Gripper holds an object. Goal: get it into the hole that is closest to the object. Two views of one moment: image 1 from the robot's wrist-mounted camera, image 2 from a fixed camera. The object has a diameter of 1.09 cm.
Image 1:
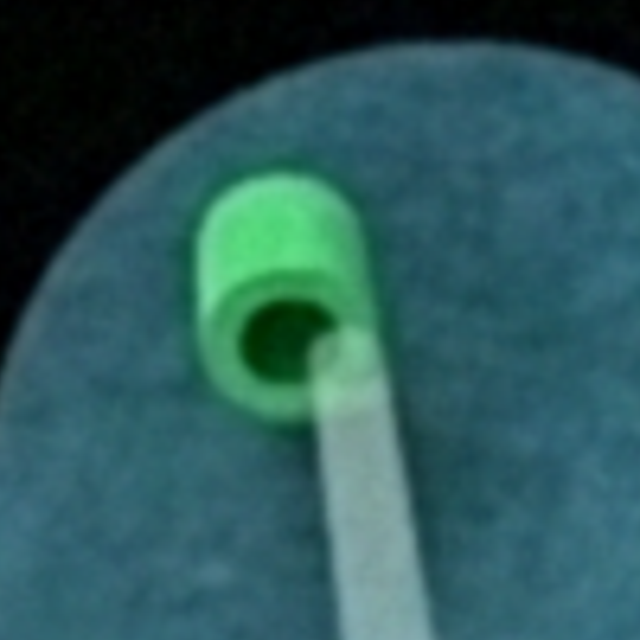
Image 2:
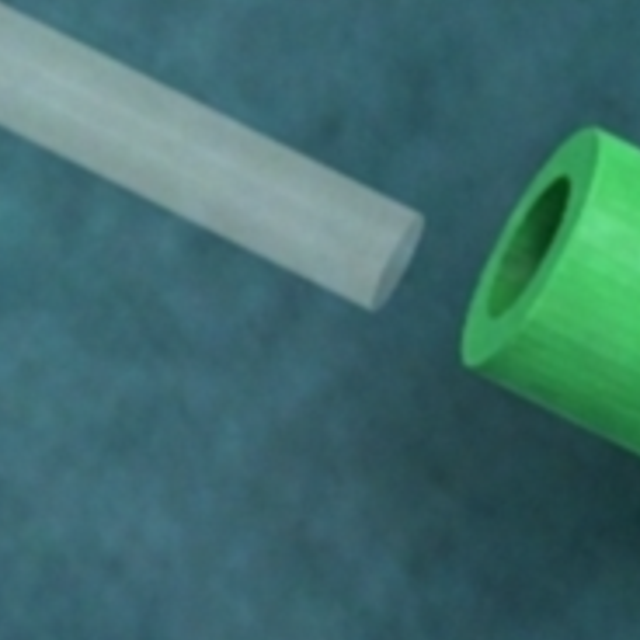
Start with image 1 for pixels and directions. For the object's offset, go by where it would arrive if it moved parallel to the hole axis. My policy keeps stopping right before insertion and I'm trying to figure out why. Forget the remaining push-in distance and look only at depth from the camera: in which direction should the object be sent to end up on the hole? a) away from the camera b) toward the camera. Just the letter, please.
a

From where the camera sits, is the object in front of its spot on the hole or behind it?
in front
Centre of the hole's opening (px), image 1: (289, 342)
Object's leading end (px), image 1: (346, 358)
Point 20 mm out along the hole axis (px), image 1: (297, 414)
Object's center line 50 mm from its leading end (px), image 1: (377, 573)
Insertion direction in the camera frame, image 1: [-0.14, -0.70, 0.70]
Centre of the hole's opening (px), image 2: (528, 247)
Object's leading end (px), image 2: (397, 263)
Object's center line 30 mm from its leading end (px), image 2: (130, 129)
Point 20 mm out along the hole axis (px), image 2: (354, 159)
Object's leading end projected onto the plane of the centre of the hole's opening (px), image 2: (504, 316)
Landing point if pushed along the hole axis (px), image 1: (339, 316)
